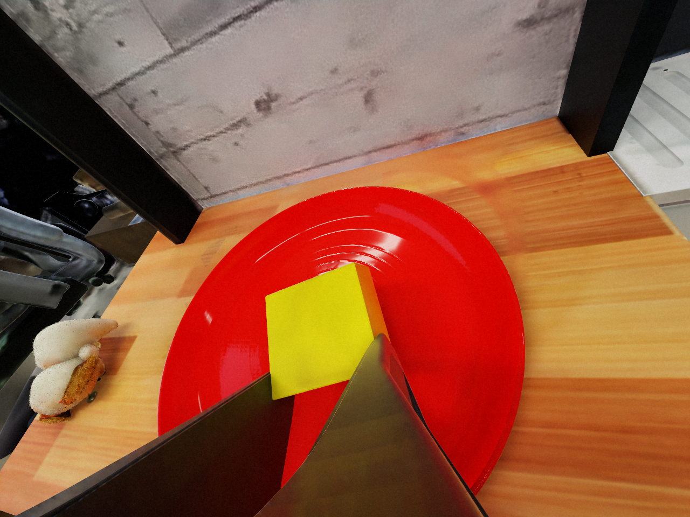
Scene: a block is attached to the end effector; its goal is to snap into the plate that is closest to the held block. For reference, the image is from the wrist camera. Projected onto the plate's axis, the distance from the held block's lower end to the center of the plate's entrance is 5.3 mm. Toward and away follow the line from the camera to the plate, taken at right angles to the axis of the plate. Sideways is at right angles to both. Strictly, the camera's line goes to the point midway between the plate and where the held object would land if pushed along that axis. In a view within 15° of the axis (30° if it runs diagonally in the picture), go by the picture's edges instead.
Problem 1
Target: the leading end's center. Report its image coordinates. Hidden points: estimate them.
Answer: (338, 319)
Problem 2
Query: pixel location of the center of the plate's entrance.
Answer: (311, 309)
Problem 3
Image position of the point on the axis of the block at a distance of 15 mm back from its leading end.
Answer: (324, 311)
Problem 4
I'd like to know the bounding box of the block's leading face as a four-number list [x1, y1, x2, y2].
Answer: [295, 266, 393, 376]
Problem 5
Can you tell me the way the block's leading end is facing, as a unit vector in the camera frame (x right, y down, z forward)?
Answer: [0.38, 0.40, 0.84]
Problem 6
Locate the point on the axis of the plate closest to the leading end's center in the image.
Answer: (307, 304)
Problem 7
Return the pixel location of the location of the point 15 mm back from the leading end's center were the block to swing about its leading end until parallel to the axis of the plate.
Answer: (325, 304)
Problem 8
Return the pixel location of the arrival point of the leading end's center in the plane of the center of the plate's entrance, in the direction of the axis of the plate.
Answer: (343, 323)
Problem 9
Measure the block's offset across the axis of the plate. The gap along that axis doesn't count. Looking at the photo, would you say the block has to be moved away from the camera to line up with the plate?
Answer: Yes
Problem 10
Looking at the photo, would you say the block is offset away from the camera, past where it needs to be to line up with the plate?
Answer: No
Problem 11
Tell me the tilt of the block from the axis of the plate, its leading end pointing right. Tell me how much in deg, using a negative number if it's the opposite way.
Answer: +9
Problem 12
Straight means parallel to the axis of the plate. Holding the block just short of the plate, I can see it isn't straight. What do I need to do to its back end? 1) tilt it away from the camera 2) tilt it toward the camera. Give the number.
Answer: 1
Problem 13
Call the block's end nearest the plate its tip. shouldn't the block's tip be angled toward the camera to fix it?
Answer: yes
